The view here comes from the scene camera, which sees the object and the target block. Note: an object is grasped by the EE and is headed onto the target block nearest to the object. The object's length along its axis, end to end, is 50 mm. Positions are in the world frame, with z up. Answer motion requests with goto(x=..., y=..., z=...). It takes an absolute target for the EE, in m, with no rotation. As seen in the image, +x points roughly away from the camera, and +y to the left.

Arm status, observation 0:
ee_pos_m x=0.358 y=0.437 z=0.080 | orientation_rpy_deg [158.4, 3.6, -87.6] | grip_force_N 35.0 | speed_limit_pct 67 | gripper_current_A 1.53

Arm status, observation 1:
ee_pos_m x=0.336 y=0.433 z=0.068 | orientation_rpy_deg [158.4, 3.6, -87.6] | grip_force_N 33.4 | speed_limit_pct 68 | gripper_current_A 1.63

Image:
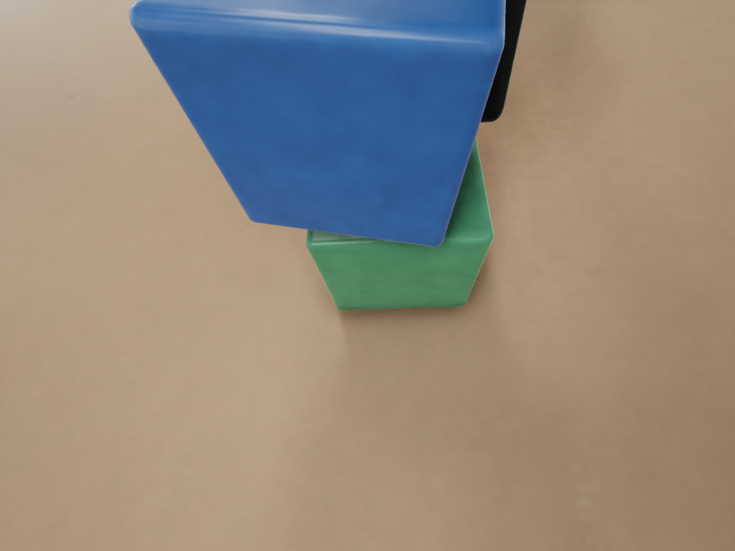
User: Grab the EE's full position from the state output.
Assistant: x=0.336 y=0.433 z=0.068
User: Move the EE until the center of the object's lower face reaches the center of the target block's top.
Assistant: goto(x=0.337, y=0.423, z=0.064)
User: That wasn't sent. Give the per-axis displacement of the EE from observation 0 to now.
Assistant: x=-0.022 y=-0.004 z=-0.012
